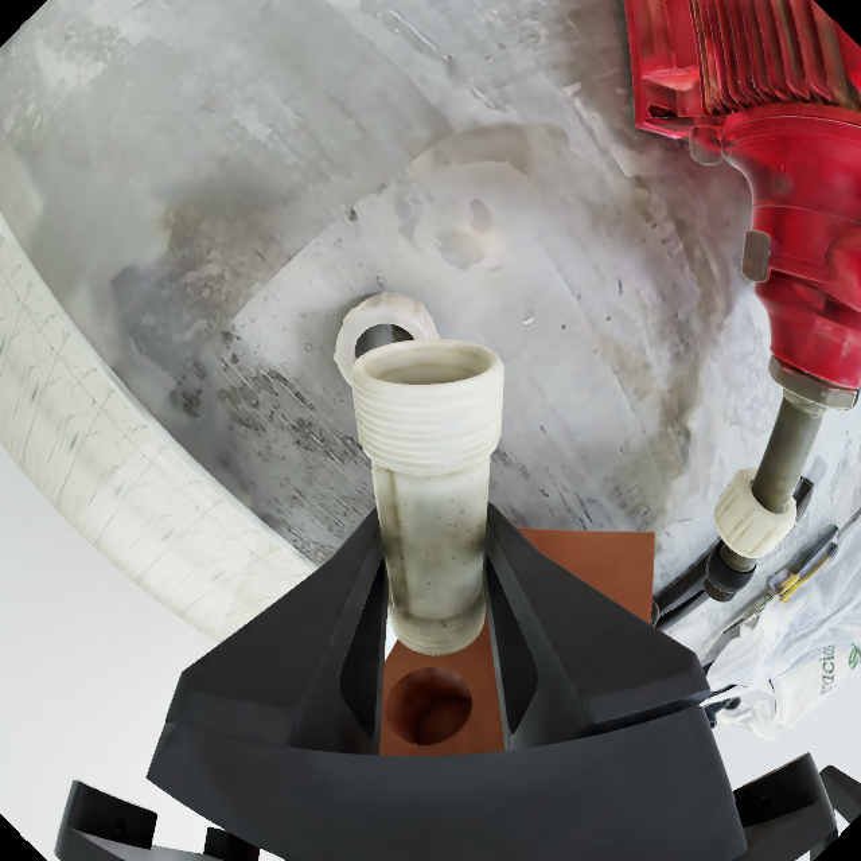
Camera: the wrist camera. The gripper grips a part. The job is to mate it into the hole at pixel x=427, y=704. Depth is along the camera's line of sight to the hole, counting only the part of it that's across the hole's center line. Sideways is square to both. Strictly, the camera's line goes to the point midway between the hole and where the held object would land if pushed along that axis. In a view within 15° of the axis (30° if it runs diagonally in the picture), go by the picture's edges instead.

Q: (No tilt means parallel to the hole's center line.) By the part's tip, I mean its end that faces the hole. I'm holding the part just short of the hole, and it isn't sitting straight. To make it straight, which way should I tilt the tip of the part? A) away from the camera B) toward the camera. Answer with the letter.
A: B

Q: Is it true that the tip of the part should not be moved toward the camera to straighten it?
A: No

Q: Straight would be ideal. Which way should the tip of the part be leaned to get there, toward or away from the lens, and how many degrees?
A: Toward the lens, 8°

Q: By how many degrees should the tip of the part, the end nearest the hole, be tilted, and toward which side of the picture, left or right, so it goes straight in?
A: 13° to the right

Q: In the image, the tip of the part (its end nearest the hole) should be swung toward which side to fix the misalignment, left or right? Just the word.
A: right

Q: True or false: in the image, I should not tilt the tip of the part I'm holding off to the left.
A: True

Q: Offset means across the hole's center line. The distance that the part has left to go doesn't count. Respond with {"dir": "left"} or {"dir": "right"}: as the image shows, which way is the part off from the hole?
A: {"dir": "right"}

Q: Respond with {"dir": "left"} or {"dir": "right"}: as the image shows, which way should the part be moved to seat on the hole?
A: {"dir": "left"}

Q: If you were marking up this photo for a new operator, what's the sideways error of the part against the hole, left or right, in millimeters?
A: Right, 20.7 mm

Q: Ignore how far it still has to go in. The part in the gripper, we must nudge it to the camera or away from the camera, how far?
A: To the camera, 8.0 mm.
